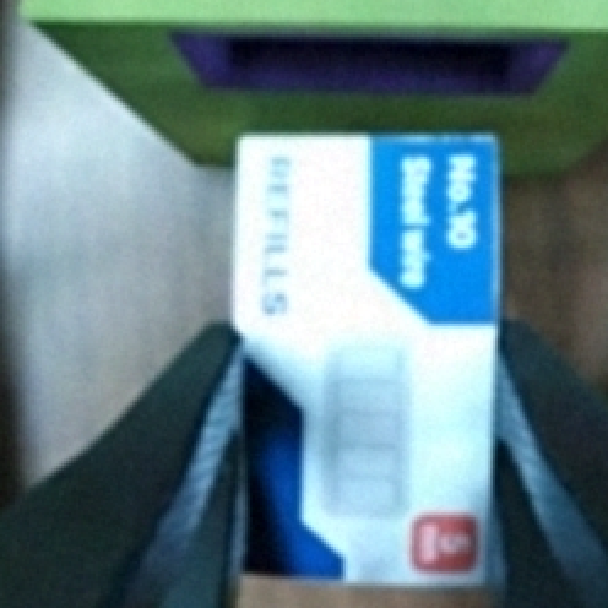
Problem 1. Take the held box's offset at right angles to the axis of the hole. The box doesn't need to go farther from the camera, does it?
No, it doesn't.
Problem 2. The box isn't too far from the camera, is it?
Yes, it is.
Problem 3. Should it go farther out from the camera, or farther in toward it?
Farther in toward the camera, 12.8 mm.
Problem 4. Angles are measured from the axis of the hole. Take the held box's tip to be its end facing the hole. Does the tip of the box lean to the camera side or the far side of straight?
It leans to the camera side, by 3°.
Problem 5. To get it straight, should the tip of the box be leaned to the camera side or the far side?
Lean it 3° to the far side.
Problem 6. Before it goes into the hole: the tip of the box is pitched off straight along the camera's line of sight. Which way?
Toward the lens
